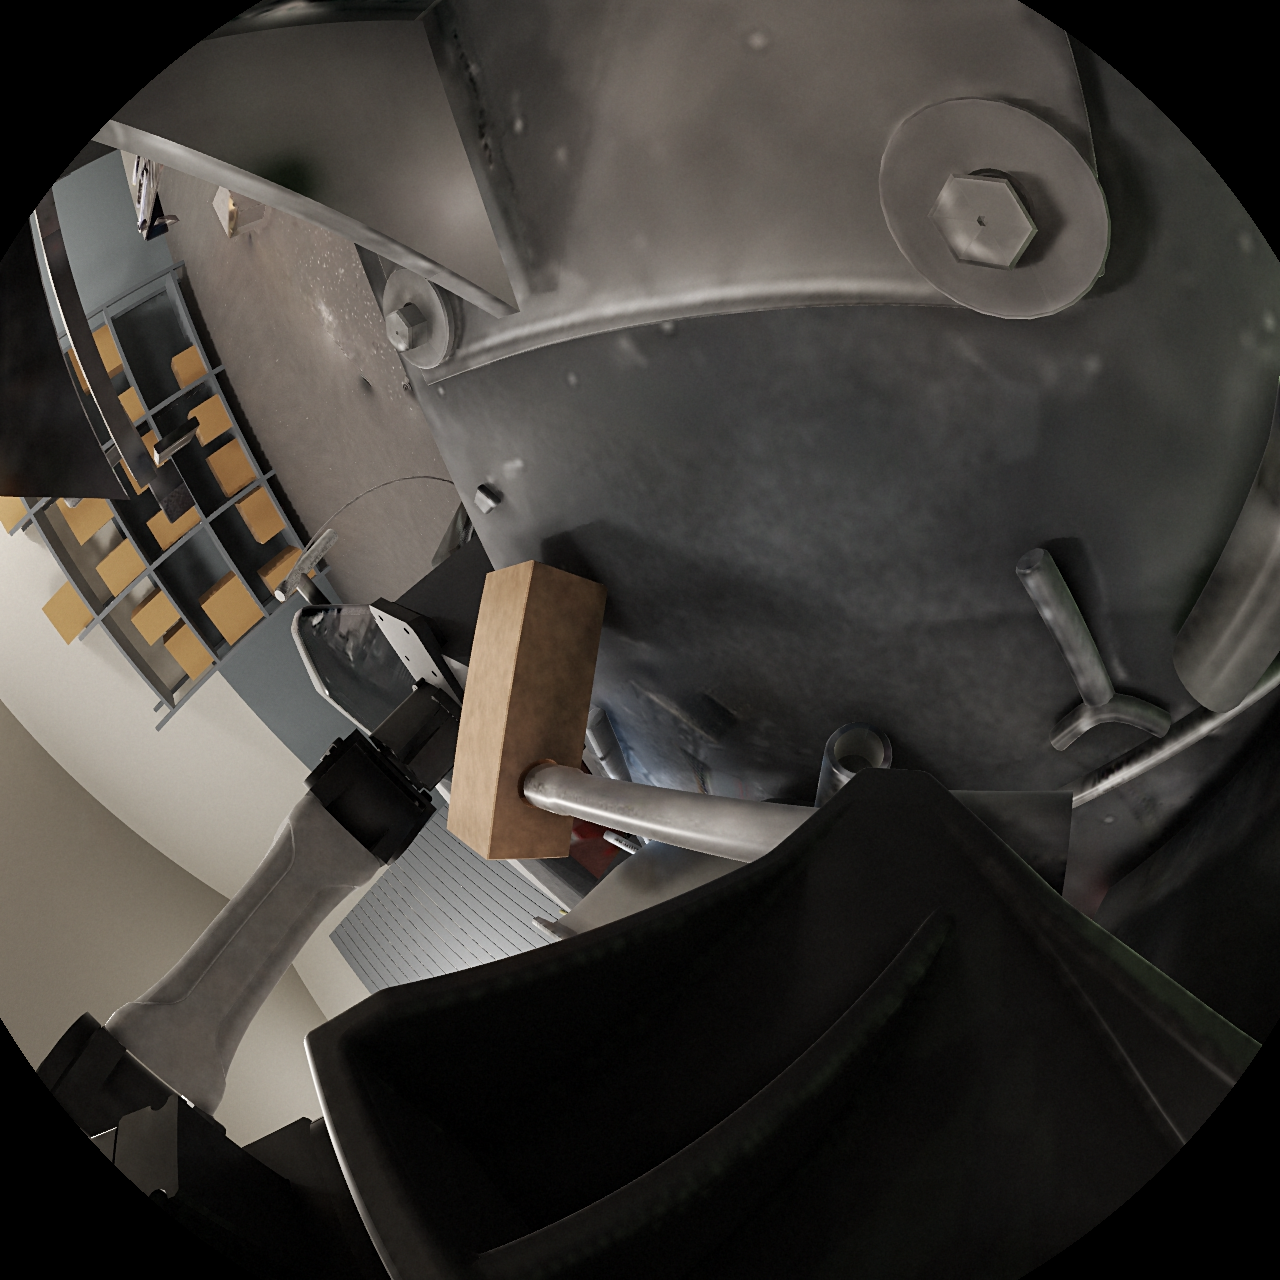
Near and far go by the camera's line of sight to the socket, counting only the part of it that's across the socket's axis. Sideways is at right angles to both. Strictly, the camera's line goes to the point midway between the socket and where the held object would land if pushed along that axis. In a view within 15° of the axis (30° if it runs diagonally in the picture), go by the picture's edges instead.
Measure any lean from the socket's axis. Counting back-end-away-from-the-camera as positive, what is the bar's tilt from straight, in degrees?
-2.8 degrees
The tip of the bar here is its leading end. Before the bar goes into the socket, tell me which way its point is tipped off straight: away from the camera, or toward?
Away
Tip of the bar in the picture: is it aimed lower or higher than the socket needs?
lower
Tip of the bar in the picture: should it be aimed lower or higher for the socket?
higher
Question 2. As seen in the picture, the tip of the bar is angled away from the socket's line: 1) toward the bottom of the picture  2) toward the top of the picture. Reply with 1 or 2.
1
